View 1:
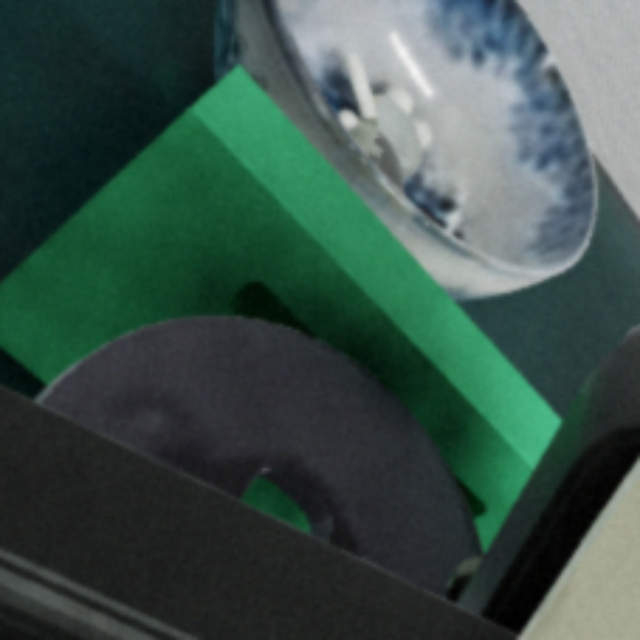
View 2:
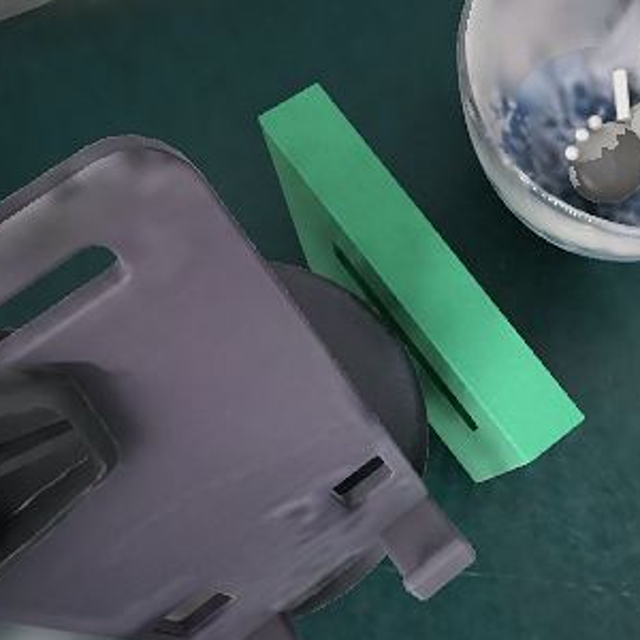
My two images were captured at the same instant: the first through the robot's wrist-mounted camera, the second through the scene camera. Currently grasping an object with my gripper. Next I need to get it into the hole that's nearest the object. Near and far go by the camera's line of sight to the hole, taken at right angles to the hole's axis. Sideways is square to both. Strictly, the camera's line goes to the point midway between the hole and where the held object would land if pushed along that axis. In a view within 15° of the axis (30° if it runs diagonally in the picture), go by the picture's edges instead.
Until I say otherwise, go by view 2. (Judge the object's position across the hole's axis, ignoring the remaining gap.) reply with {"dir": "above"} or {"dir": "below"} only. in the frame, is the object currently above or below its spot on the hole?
{"dir": "above"}
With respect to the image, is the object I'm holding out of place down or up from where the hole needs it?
up
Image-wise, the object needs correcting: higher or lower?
Lower
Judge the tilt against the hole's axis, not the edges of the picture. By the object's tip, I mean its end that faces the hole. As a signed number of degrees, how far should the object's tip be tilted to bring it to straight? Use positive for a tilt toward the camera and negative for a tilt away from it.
-4°
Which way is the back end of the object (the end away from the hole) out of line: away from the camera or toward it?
Away from the camera
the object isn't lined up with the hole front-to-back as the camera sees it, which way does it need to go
back, away from the camera
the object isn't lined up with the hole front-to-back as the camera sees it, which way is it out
forward, toward the camera
